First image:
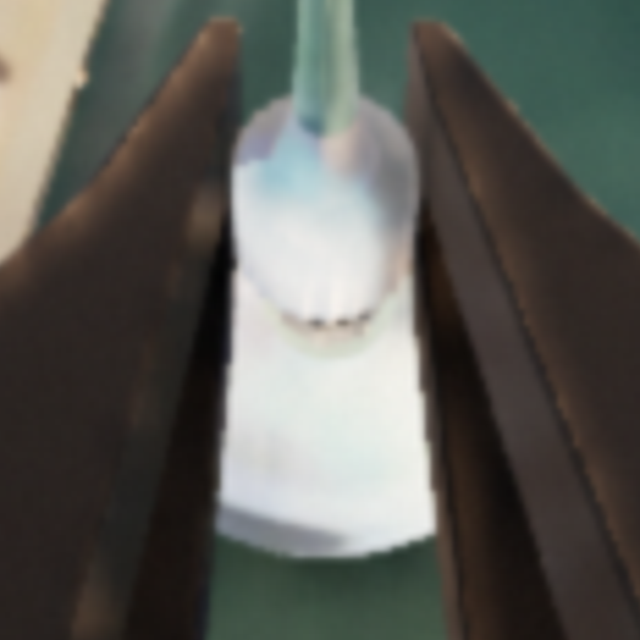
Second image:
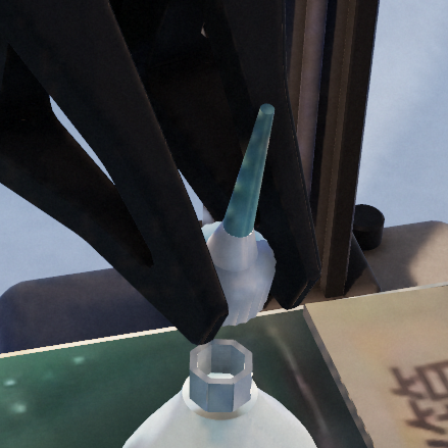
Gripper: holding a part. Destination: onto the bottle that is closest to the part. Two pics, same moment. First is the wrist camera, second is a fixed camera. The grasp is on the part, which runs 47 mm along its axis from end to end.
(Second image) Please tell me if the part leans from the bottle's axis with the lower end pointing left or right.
Left

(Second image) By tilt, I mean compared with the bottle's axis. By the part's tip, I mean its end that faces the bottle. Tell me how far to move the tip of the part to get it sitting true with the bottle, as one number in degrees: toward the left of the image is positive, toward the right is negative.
-7.3°

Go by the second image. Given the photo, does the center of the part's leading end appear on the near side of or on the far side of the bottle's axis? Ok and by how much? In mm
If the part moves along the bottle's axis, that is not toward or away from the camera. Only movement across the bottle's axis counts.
Far side, 2 mm

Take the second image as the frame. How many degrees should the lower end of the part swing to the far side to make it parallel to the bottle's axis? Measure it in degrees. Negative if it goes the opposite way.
-11.7

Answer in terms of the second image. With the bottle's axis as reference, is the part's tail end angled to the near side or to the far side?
Near side
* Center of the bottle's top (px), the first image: (329, 262)
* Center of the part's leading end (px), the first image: (324, 231)
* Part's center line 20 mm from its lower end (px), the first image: (325, 95)
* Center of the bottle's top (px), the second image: (221, 361)
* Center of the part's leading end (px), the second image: (222, 289)
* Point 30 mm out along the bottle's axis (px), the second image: (225, 236)
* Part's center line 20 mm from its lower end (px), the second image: (239, 219)
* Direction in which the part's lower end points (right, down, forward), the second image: [-0.14, 0.58, 0.80]
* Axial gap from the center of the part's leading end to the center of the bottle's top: 16 mm
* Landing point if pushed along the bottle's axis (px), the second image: (219, 354)
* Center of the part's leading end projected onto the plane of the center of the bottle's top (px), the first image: (323, 280)

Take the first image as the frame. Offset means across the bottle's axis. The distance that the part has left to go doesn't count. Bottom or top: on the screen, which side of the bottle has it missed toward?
bottom

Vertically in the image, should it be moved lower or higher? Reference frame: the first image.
Higher
